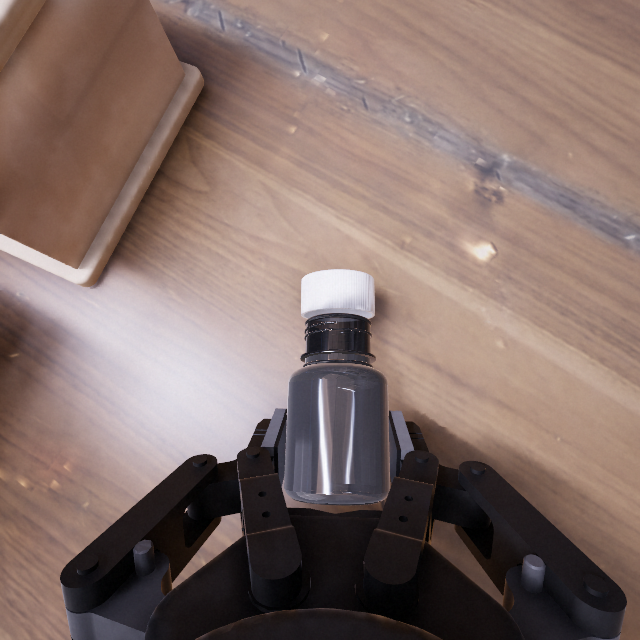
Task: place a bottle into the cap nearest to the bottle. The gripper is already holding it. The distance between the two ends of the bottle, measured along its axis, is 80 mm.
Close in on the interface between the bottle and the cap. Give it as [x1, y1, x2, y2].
[220, 220, 540, 540]
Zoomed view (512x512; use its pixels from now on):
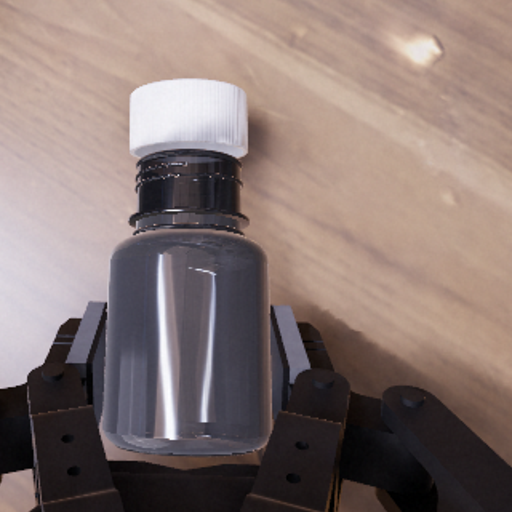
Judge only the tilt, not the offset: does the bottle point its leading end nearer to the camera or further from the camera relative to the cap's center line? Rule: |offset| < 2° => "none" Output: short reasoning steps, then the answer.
If it were straight, the bottle would be seen about 80° from end-on
It's seen about 73° from end-on
Its back end leans 80 - 73 = 7° nearer to the camera, so its leading end points further from the camera
=> Further
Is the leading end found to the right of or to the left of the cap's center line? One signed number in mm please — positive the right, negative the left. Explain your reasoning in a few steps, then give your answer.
Leading end at (189, 163), cap at (188, 152)
Gap along the axis ≈ 3.7 mm
Pushed straight in, it lands at (188, 152)
Its miss has a component of 0.4 px to the right
Scale that way ≈ 3.24 px/mm
Offset = 0.4 / 3.24 = 0.1 mm
=> 0.1
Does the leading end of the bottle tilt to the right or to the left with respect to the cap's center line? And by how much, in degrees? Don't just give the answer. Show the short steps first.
Leading end at (189, 163)
50 mm back along its center line: (188, 331)
If it were straight, that would be at (189, 331)
The difference has a component of 1.5 px to the left
At about 3.47 px/mm, that's 1.5 / 3.47 = 0.4 mm
Its back end leans asin(0.4 / 50) = 0° that way
=> 0°
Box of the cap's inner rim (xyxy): [135, 141, 243, 162]
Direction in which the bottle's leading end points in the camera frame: [0.02, -0.96, 0.29]
